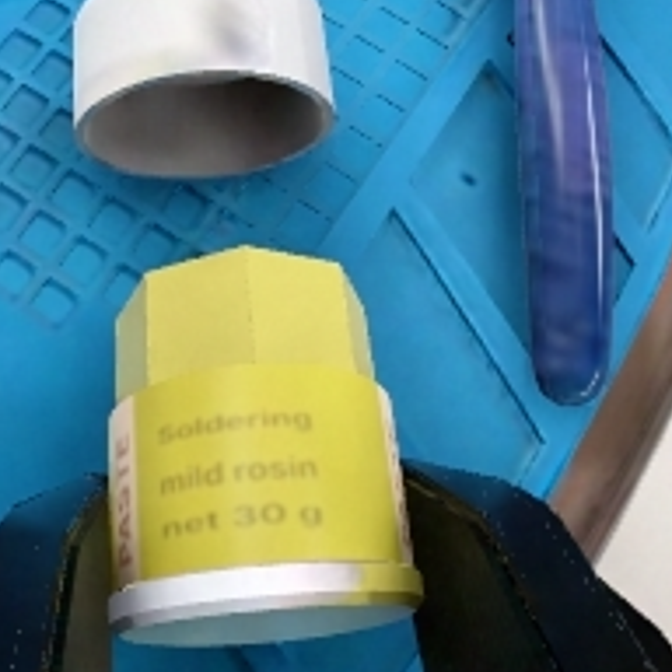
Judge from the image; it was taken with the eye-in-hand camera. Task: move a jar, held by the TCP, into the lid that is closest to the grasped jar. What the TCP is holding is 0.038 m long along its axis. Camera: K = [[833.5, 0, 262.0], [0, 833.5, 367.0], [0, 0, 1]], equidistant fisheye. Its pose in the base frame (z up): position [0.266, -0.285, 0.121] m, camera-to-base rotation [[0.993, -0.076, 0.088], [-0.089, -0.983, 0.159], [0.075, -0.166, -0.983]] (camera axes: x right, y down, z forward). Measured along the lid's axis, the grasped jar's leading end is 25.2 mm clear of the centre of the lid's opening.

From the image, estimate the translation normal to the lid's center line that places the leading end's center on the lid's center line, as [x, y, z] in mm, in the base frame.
[-2.6, 0.0, -1.6]
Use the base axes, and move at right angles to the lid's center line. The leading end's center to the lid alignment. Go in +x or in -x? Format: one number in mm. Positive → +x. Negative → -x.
-3
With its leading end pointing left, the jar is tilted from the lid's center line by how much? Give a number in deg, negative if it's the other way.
0
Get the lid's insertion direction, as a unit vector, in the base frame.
[0.00, 1.00, 0.02]
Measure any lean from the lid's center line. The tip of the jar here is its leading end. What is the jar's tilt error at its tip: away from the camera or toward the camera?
The tip is off by 16° away from the camera.
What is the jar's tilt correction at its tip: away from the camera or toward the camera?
The tip needs 16° toward the camera.
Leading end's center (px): [240, 313]
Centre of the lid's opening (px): [205, 132]
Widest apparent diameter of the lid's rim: 241 px
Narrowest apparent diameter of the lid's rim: 99 px
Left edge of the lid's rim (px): [85, 143]
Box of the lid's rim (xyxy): [84, 75, 325, 176]
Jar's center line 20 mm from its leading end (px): [253, 469]
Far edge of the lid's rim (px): [209, 175]
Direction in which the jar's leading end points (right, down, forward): [-0.09, -0.91, 0.41]
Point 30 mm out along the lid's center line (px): [222, 355]
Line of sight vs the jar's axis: 62°
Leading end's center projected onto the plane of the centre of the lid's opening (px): [224, 125]
